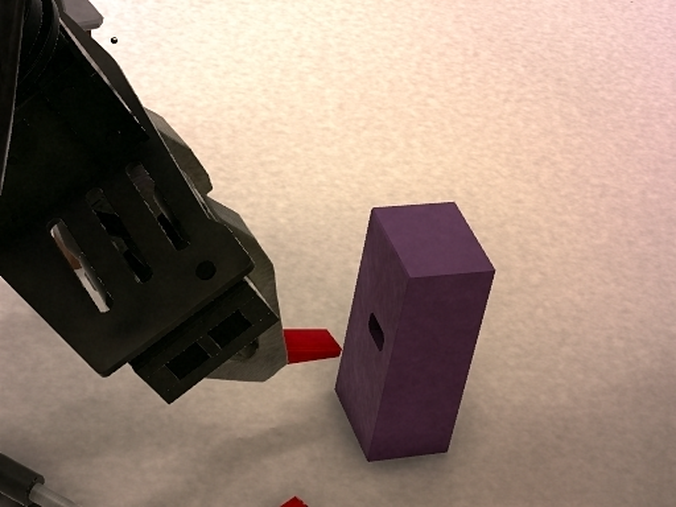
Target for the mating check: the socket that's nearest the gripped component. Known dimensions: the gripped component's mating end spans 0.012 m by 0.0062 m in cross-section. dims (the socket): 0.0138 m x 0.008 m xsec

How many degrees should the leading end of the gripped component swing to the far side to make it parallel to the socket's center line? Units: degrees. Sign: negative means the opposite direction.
-16
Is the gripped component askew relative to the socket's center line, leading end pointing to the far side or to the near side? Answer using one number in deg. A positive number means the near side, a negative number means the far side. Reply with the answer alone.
-16
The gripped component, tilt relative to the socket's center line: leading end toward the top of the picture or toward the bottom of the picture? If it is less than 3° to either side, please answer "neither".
neither
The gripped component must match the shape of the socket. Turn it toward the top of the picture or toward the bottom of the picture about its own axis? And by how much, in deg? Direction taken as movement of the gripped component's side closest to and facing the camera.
Down, 2°
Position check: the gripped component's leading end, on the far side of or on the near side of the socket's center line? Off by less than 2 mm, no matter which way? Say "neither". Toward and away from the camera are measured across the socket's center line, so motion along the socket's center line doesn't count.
Far side
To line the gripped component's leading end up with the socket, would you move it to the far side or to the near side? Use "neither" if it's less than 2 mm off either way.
Near side
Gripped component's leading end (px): (334, 342)
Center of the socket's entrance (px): (376, 331)
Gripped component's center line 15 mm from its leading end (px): (296, 345)
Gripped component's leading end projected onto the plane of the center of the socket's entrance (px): (369, 339)
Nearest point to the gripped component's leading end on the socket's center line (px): (340, 335)
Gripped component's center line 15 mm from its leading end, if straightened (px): (291, 347)
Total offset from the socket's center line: 7.3 mm
